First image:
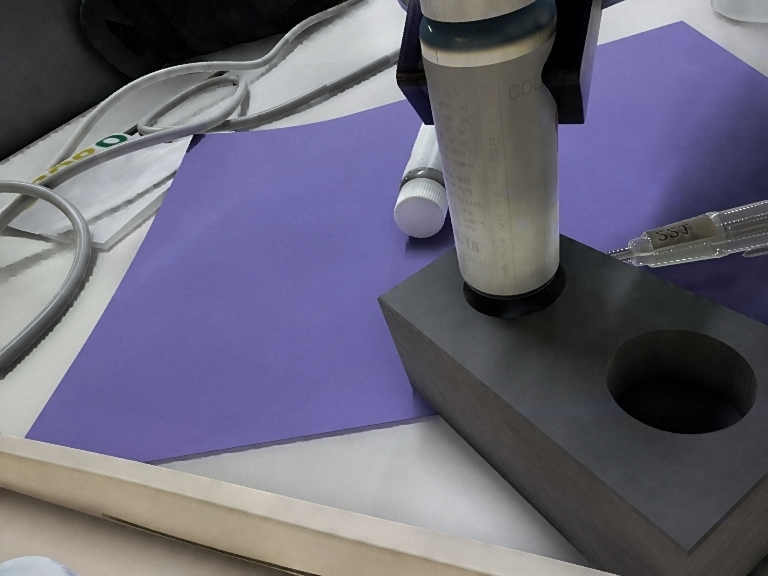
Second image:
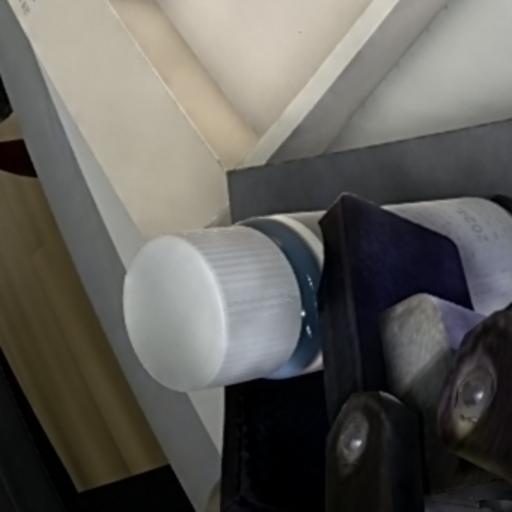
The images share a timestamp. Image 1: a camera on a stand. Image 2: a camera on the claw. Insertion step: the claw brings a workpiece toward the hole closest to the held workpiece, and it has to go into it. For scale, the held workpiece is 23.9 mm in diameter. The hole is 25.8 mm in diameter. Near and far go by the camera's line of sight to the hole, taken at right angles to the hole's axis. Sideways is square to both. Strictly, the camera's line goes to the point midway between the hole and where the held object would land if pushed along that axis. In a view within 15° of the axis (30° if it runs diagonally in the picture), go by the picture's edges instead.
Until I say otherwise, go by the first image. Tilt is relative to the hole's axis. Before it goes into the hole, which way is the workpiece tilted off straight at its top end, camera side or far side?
Camera side
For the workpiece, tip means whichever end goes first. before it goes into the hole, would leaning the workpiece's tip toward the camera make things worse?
no
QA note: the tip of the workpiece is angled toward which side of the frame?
Left
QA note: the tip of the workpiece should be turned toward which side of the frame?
Right
